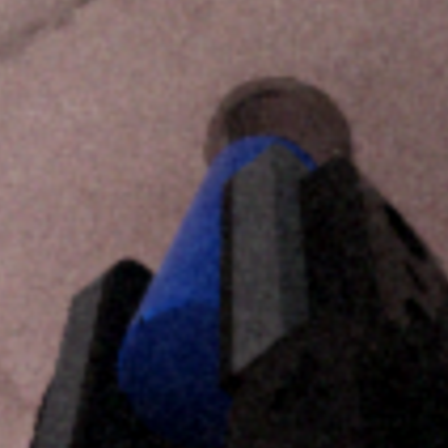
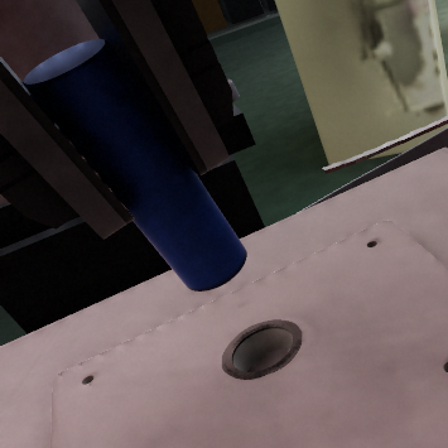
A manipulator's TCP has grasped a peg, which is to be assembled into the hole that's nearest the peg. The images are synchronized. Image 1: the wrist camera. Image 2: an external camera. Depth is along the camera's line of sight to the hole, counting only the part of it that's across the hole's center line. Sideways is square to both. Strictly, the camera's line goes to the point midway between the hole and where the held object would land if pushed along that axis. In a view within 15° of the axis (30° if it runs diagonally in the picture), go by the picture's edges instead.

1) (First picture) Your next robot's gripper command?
Swing the peg's rear end 3° right and 7° up in the image, pivoting on its leading end. Then guide it straight in.
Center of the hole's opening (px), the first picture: (279, 152)
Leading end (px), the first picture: (265, 192)
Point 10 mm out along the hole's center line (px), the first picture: (275, 166)
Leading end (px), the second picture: (216, 267)
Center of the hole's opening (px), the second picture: (262, 348)
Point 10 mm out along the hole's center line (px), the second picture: (247, 320)
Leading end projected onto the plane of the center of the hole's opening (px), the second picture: (260, 348)
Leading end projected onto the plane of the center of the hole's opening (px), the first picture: (276, 151)
